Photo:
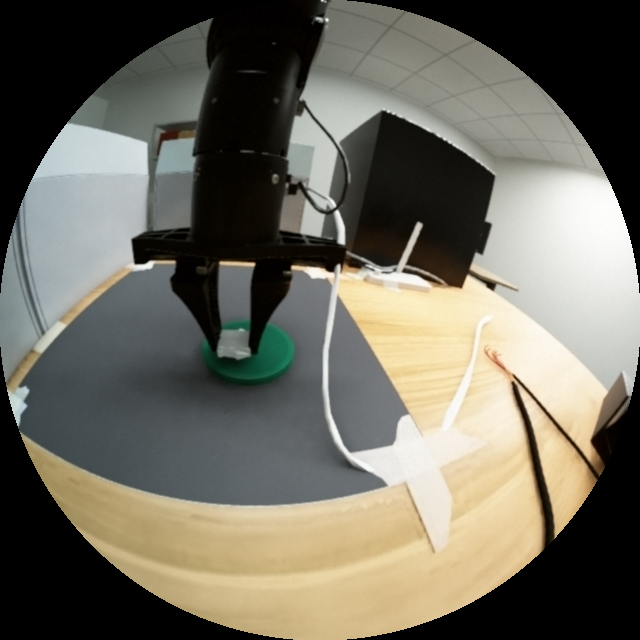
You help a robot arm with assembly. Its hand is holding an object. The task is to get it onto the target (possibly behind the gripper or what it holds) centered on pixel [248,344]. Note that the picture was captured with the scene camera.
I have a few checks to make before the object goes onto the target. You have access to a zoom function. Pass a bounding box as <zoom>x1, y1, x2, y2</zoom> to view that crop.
<zoom>120, 260, 320, 460</zoom>
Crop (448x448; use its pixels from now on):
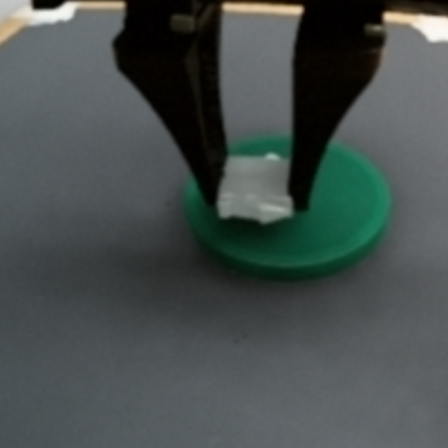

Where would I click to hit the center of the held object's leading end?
(259,194)

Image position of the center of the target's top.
(286,190)

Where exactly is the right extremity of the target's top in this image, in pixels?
(388,187)

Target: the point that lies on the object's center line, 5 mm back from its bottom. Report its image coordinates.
(258,184)

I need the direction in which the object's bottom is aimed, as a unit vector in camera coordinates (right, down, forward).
[-0.19, 0.82, 0.54]

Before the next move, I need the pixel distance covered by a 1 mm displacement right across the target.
2.4

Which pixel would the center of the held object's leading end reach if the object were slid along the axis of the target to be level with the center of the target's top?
(260,215)

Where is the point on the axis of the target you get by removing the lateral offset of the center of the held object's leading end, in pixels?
(286,169)

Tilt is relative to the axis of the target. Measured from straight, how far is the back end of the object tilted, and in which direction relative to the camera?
3°, toward the camera

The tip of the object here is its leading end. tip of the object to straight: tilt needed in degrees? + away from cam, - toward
-3°

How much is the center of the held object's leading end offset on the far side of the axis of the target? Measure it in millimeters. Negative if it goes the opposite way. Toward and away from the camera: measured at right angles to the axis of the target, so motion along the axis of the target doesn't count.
-16

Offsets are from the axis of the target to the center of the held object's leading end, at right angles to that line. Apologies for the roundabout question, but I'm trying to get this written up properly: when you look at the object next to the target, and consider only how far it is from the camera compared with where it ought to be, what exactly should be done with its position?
Move it farther from the camera
